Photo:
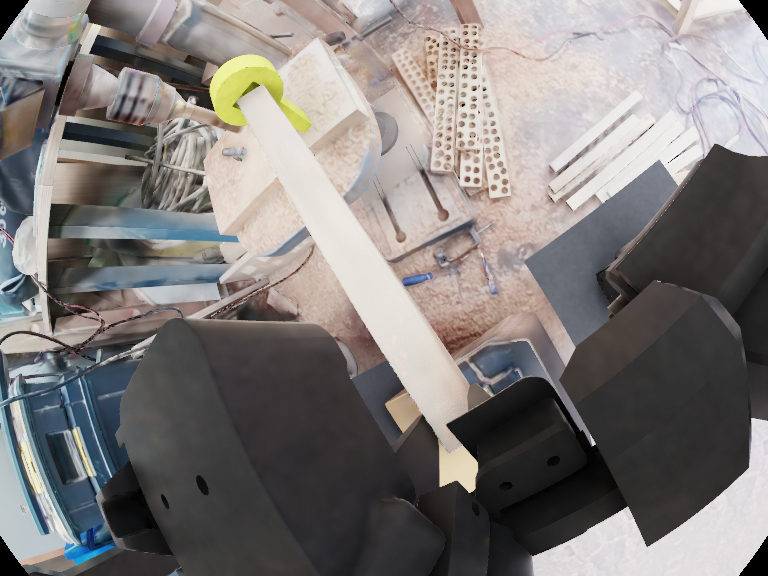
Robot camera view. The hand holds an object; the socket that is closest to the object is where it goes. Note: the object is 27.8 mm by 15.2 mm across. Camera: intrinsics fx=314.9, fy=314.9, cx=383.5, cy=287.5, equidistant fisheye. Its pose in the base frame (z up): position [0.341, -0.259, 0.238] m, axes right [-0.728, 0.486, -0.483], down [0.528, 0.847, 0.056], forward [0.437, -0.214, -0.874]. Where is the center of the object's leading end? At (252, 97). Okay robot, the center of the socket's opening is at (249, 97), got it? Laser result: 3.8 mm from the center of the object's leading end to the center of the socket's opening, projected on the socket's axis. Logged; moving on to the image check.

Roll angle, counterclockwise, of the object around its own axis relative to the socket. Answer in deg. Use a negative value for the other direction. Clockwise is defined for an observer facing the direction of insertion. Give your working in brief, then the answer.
Across its leading end, its midline runs from (239, 106) to (265, 89)
Matched to the socket, that would run from (243, 109) to (262, 85)
So it's rolled about 24° clockwise
Answer: -24
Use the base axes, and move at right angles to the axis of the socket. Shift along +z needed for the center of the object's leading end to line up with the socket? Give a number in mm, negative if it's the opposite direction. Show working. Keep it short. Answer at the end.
Move right ≈ -2.5 mm, along [-0.84, 0.00, -0.54]
Move to the far side ≈ 0.7 mm, along [0.54, 0.00, -0.84]
z: -2.5 × -0.54 + 0.7 × -0.84 = 0.8 mm
Answer: 0.8
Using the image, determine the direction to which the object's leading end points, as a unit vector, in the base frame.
[0.07, -1.00, -0.02]
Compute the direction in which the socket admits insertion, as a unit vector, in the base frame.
[0.00, -1.00, 0.00]
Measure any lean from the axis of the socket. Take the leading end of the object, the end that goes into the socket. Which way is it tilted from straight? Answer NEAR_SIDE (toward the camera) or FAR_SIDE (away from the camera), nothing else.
FAR_SIDE
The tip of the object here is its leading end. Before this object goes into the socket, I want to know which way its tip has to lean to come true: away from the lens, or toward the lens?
Toward the lens
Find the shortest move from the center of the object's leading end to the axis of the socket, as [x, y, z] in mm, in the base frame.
[2.5, 0.0, 0.8]
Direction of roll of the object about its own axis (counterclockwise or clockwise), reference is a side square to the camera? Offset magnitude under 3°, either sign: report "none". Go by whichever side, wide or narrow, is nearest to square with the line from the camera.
none
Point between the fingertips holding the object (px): (450, 409)
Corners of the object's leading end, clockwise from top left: (235, 100), (262, 83), (269, 95), (243, 111)
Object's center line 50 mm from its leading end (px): (269, 124)
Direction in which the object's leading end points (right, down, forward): [-0.53, -0.81, 0.26]
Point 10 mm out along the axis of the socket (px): (252, 102)
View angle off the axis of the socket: 35°
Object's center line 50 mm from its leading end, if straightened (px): (267, 128)
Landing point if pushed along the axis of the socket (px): (251, 95)
